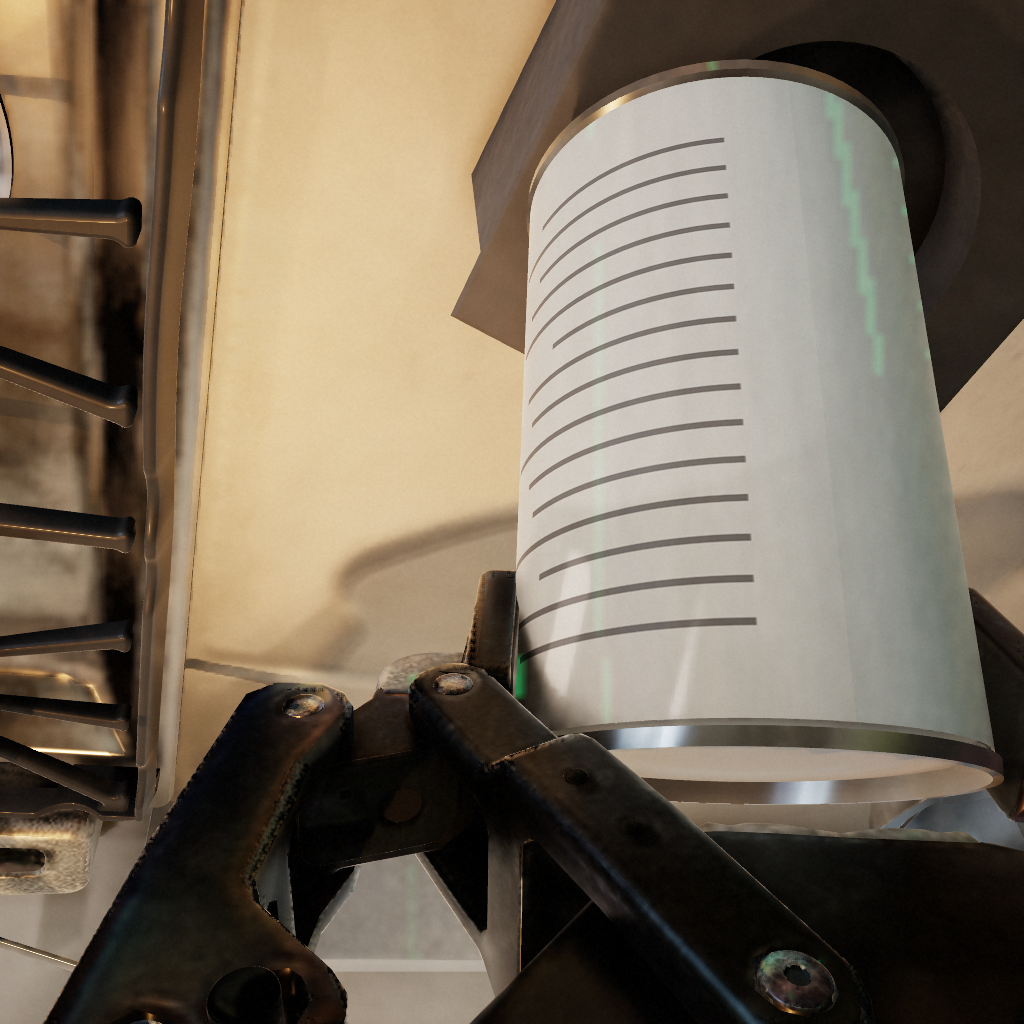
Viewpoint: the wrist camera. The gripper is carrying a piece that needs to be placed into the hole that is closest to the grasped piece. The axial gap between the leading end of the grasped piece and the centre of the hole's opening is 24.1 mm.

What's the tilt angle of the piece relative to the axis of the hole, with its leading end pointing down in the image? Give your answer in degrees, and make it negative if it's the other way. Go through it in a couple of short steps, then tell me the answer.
Leading end at (707, 212)
50 mm back along its center line: (719, 427)
If it were straight, that would be at (719, 292)
The difference has a component of 155.9 px down in the image
At about 5.47 px/mm, that's 155.9 / 5.47 = 28.5 mm
Its rear end leans asin(28.5 / 50) = 35° that way, so its leading end points up in the image
Answer: -35

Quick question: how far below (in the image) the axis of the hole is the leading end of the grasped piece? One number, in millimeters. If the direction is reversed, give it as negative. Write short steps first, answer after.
Leading end at (707, 212), hole at (802, 225)
Gap along the axis ≈ 24.1 mm
Pushed straight in, it lands at (703, 185)
Its miss has a component of 36.4 px up in the image
Scale that way ≈ 4.53 px/mm
Offset = 36.4 / 4.53 = 8.0 mm
Answer: -8.0

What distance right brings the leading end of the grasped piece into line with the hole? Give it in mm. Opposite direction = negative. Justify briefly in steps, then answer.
Leading end at (707, 212), hole at (802, 225)
Gap along the axis ≈ 24.1 mm
Pushed straight in, it lands at (703, 185)
Its miss has a component of 104.4 px left
Scale that way ≈ 4.47 px/mm
Offset = 104.4 / 4.47 = 23.4 mm
Answer: 23.4
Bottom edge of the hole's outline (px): (776, 376)
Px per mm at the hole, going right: 4.5
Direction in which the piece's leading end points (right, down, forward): [0.04, -0.92, 0.39]
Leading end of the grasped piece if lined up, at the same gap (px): (817, 256)
